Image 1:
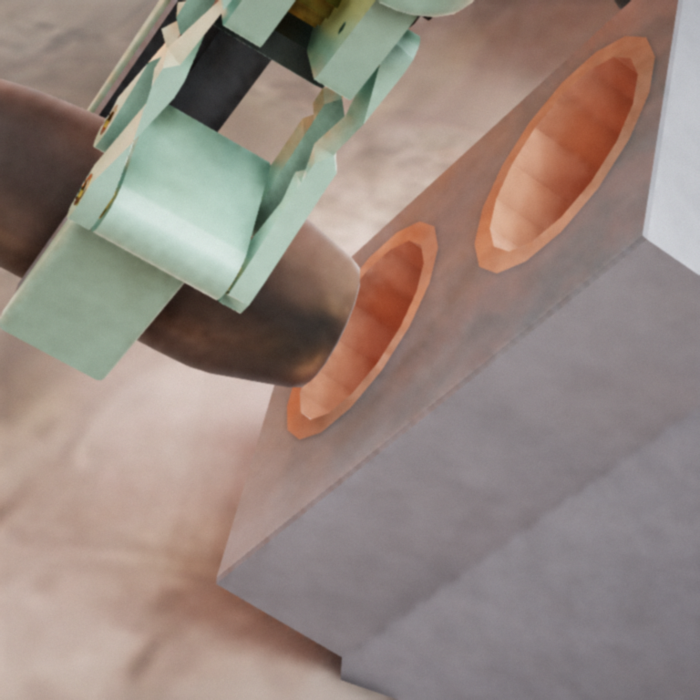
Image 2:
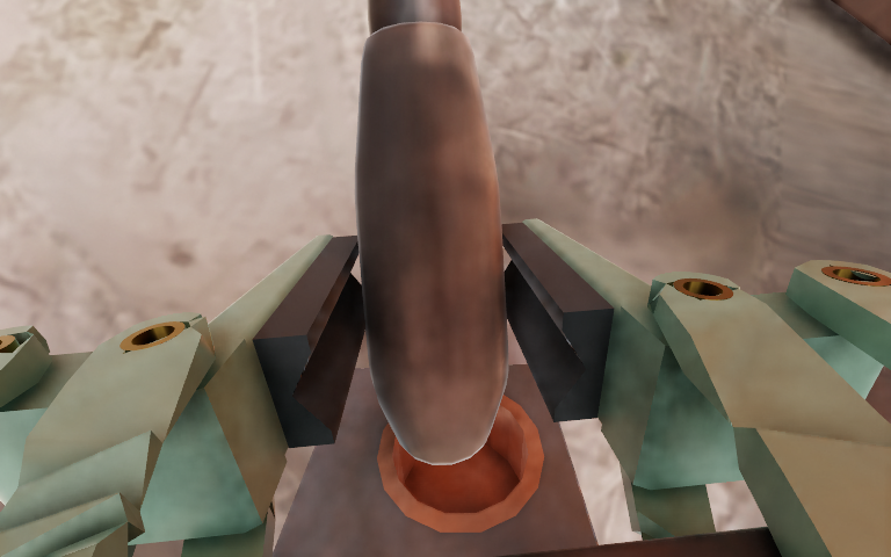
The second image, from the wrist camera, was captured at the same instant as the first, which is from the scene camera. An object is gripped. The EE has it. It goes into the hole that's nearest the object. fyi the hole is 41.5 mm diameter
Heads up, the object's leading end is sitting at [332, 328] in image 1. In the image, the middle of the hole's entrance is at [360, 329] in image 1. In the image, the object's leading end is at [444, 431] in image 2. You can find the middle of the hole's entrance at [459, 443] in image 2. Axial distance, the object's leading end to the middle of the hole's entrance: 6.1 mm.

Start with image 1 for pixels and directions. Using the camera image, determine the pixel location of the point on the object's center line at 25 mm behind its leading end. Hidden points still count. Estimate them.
[220, 274]
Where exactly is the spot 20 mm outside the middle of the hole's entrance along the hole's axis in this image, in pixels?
[280, 277]
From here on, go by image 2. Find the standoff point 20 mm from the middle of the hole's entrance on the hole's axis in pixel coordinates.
[457, 397]
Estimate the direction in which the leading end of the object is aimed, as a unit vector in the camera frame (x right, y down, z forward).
[0.06, 0.94, 0.33]
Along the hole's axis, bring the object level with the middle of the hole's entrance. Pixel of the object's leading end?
[445, 444]
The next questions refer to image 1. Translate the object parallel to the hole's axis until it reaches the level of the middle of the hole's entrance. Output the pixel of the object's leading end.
[357, 344]
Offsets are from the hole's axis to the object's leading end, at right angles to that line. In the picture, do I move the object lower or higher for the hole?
Move it higher in the picture.
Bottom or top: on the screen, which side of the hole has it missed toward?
bottom
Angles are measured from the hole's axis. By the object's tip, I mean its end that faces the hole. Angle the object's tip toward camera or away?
away
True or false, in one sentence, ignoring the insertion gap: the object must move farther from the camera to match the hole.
True, it must move farther from the camera.
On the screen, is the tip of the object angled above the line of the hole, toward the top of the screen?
Yes
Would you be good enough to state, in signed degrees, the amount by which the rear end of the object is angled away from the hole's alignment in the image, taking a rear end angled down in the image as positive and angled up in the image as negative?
+7°
